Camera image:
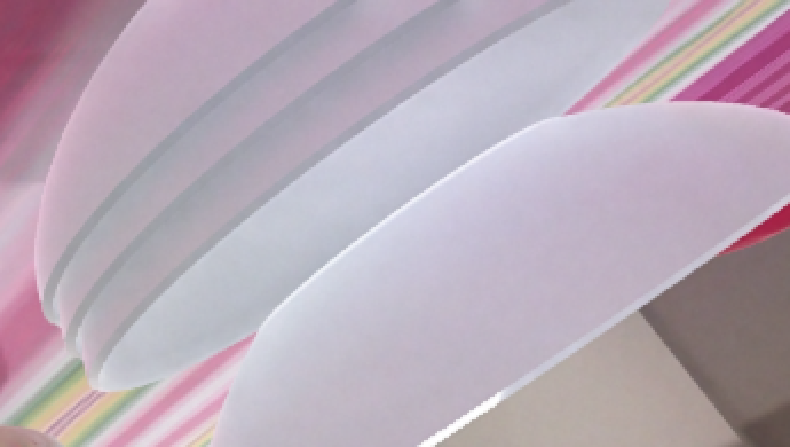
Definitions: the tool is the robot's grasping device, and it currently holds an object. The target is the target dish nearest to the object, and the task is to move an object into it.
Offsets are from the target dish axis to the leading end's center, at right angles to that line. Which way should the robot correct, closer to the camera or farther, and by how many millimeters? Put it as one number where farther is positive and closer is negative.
+4.3 mm
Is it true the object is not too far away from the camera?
Yes
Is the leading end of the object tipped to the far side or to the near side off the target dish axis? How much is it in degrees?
1° to the near side
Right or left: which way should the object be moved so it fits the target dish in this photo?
left
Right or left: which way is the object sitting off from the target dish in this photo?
right
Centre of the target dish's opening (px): (375, 203)
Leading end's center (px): (403, 232)
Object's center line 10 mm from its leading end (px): (456, 305)
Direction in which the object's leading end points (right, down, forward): [-0.56, -0.82, 0.11]
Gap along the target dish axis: 5.2 mm
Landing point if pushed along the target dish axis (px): (377, 194)
